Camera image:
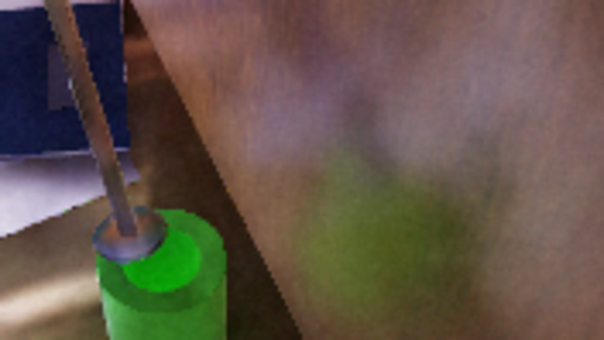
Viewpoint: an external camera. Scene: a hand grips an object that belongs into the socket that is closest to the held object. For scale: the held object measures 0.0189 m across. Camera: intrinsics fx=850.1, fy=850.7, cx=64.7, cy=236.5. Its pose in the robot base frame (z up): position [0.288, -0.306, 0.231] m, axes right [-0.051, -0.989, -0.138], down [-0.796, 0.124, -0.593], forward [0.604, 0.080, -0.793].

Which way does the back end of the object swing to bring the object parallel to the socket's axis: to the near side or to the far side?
near side
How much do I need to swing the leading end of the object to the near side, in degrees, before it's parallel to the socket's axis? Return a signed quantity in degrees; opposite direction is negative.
-11
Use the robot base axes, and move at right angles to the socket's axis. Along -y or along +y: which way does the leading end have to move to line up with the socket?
-y
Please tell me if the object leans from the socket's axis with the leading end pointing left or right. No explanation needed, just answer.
right
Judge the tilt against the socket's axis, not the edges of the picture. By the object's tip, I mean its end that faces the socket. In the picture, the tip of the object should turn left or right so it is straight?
left
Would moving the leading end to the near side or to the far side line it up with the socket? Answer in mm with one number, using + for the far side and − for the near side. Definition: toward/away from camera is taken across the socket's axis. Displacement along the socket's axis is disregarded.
-4.5
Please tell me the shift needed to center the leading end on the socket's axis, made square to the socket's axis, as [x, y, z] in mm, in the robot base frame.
[-4.7, -6.8, 0.0]
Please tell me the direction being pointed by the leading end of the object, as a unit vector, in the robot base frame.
[-0.19, -0.13, -0.97]
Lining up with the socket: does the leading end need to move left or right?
right
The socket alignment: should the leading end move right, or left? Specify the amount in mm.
right, 6.9 mm
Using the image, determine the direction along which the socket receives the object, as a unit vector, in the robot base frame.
[0.00, 0.00, -1.00]
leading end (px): (131, 237)
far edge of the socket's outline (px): (157, 227)
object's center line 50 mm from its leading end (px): (78, 71)
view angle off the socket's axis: 35 degrees
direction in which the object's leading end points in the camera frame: [0.27, 0.71, 0.65]
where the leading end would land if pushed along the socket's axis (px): (132, 247)
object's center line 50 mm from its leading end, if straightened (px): (112, 93)
